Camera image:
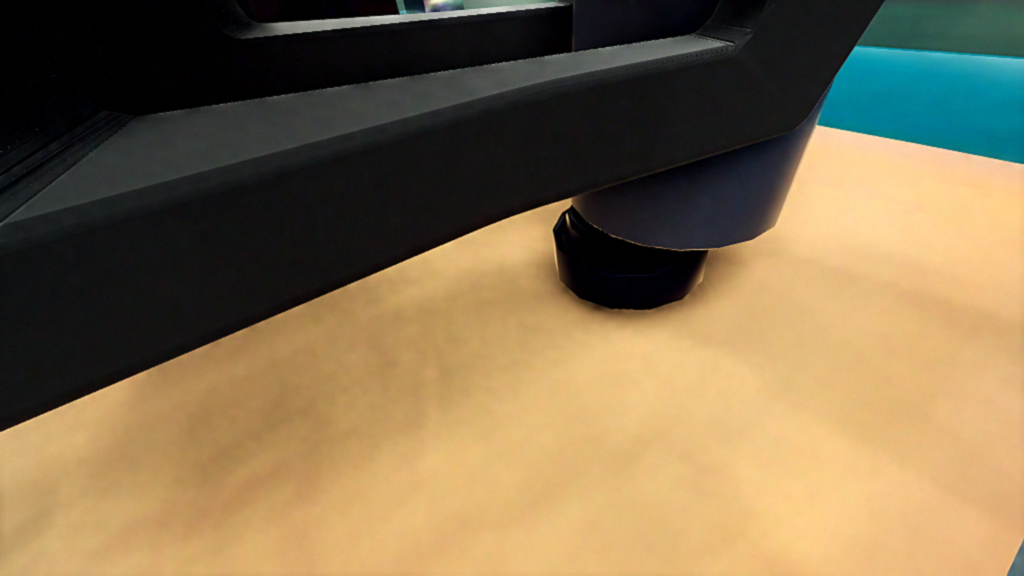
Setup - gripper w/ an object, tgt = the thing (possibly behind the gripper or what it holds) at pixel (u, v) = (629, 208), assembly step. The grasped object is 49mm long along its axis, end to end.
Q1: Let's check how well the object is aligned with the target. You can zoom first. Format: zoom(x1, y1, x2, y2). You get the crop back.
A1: zoom(520, 0, 920, 400)
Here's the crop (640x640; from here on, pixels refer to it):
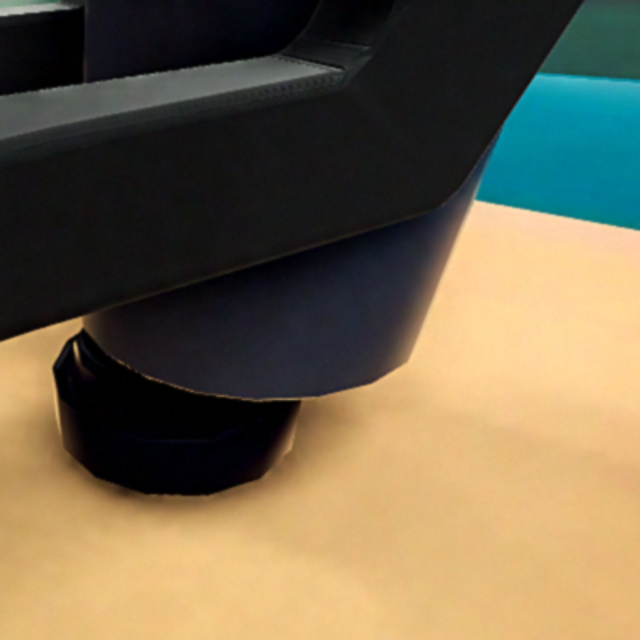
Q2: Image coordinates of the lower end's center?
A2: (238, 314)
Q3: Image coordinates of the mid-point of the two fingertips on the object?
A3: (340, 57)
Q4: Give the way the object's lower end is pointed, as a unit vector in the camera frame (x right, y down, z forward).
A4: [0.07, 0.77, 0.64]
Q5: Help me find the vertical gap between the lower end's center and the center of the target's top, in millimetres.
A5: 1.6
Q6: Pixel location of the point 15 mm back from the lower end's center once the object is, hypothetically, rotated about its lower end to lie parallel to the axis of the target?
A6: (258, 152)
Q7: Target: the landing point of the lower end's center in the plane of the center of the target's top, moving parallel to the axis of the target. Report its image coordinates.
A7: (236, 328)
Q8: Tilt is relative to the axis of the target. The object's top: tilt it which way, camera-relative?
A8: Toward the camera.
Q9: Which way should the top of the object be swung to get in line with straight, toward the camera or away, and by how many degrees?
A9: Toward the camera, 2.4°
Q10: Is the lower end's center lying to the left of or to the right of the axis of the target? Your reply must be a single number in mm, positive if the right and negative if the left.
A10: 5.7
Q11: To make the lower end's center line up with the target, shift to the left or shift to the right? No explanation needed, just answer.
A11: Left
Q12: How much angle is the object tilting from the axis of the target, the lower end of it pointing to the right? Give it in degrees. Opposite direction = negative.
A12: -3.2
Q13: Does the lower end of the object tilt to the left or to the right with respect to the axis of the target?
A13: Left
